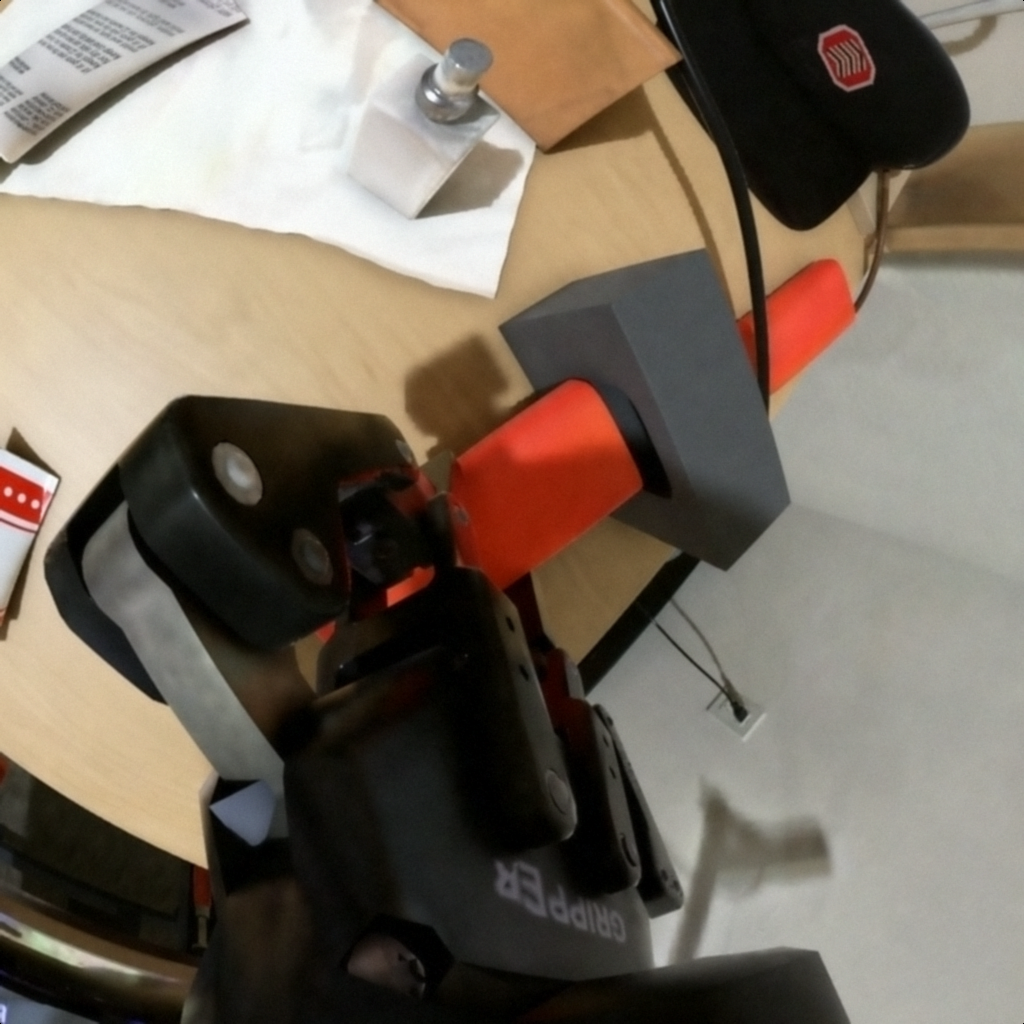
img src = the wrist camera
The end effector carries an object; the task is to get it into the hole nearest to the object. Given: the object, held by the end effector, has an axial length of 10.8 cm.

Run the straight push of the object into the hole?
Not yet. Tilt the object's tail end 4° closer to the camera, pivoting on its leading end. Move the object 7.1 mm down in the image and 5.3 mm closer to the camera. Then guide it straight in.
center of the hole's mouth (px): [632, 442]
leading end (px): [607, 434]
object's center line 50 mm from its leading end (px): [478, 528]
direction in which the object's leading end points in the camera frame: [0.80, -0.59, 0.11]
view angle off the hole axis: 64°
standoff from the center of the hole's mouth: 2.6 mm
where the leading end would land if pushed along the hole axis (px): [613, 429]
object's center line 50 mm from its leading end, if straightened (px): [481, 531]
